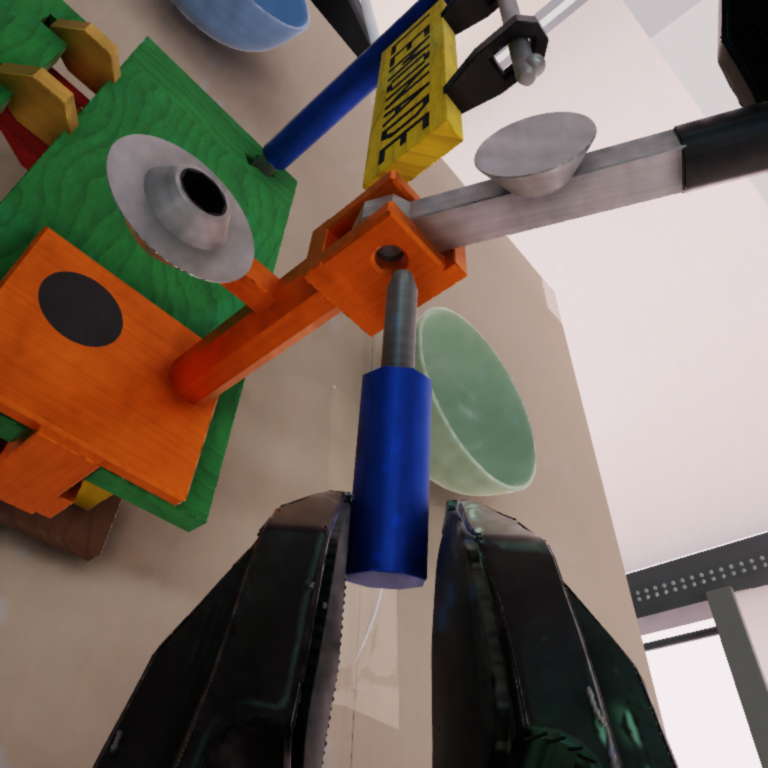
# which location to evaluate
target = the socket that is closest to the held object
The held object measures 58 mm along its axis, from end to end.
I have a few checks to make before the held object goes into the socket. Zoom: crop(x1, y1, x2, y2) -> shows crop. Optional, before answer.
crop(250, 150, 530, 430)
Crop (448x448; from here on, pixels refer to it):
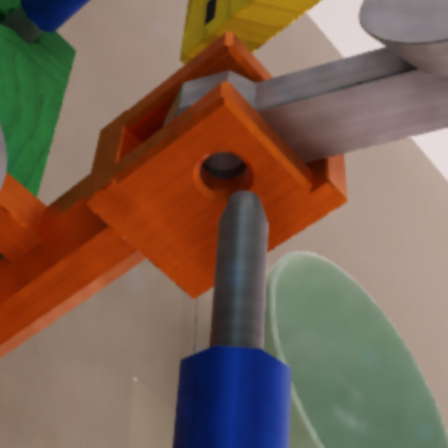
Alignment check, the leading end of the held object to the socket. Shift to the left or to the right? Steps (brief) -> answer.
Leading end at (244, 198), socket at (223, 175)
Gap along the axis ≈ 11.9 mm
Pushed straight in, it lands at (247, 143)
Its miss has a component of 22.0 px to the right
Scale that way ≈ 7.57 px/mm
Offset = 22.0 / 7.57 = 2.9 mm
Answer: Left
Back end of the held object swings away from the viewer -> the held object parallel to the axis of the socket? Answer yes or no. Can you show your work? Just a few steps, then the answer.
If it were straight, the held object would be seen about 37° from end-on
It's seen about 51° from end-on
Its back end leans 51 - 37 = 14° away from the viewer, so its leading end points toward the viewer
Answer: No
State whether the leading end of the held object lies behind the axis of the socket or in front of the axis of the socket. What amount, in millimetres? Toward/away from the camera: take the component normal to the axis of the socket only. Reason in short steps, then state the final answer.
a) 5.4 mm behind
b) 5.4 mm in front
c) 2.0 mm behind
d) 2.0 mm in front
Leading end at (244, 198), socket at (223, 175)
Gap along the axis ≈ 11.9 mm
Pushed straight in, it lands at (247, 143)
Its miss has a component of 34.4 px toward the viewer
Scale that way ≈ 6.37 px/mm
Offset = 34.4 / 6.37 = 5.4 mm
Answer: b
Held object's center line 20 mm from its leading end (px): (236, 339)
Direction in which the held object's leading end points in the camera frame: [0.06, -0.87, 0.48]
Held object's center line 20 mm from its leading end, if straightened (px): (238, 311)
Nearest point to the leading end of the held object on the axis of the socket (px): (219, 232)
